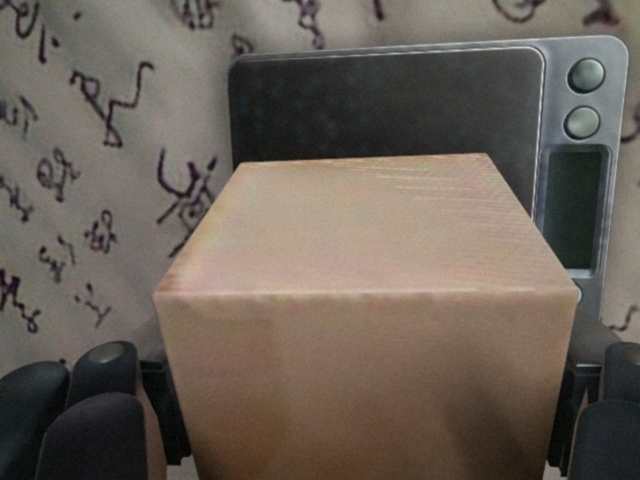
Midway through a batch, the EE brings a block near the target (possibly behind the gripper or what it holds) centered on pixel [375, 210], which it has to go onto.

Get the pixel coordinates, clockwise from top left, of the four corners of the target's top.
(224, 59), (548, 41), (524, 361), (243, 339)

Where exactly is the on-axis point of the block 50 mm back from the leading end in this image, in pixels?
(362, 401)

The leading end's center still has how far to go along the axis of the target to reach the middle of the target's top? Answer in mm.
Hard to tell when looking along the axis: about 29 to 47 mm. A side view would settle it.

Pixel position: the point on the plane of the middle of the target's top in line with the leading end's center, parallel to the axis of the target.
(379, 232)

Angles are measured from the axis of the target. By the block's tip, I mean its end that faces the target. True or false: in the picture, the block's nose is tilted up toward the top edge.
True

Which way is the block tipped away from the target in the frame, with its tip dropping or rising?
rising

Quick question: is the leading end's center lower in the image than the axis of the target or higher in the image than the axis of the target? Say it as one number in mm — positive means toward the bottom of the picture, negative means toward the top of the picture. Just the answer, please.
7

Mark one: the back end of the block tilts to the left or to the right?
right

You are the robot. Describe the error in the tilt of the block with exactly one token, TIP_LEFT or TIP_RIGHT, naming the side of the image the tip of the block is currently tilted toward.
TIP_LEFT

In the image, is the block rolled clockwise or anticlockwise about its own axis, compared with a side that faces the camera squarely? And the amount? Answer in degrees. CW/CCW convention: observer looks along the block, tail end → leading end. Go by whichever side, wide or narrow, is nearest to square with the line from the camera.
anticlockwise, 2°

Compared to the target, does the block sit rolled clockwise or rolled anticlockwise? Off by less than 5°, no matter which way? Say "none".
none

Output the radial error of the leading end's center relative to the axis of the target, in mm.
7 mm
